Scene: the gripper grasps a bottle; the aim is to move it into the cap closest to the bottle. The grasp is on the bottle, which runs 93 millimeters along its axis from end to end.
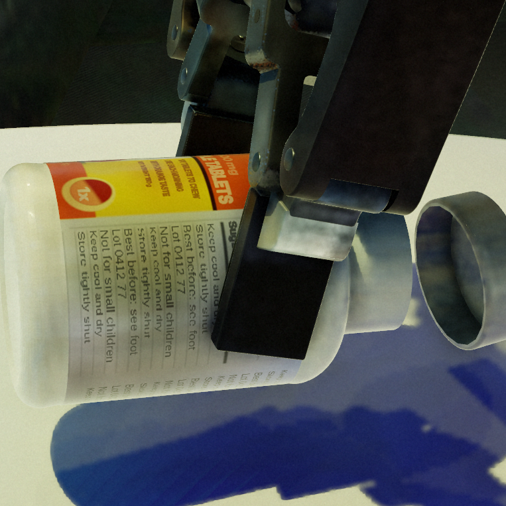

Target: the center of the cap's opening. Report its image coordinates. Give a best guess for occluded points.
[448, 275]
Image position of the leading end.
[387, 260]
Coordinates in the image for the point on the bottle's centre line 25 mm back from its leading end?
[291, 267]
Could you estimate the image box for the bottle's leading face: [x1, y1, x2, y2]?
[364, 190, 412, 329]
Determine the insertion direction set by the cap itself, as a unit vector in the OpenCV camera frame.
[0.92, -0.22, 0.34]
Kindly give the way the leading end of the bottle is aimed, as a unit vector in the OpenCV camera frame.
[0.95, -0.06, 0.29]
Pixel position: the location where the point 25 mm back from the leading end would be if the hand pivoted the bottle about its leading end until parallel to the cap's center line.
[294, 283]
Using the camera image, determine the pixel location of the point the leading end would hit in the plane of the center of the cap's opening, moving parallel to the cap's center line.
[451, 244]
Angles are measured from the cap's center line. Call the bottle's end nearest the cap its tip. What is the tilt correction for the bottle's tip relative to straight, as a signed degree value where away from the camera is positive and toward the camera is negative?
+2°
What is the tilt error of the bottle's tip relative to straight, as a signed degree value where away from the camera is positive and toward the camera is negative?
-2°
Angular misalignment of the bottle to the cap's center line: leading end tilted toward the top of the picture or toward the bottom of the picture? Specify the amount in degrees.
9 degrees down
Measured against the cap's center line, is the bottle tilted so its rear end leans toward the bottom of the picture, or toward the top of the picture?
Up
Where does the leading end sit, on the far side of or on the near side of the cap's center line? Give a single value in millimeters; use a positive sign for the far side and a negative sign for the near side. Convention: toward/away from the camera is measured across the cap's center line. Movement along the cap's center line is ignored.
-6.2
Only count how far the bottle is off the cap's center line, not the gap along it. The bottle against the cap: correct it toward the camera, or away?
away
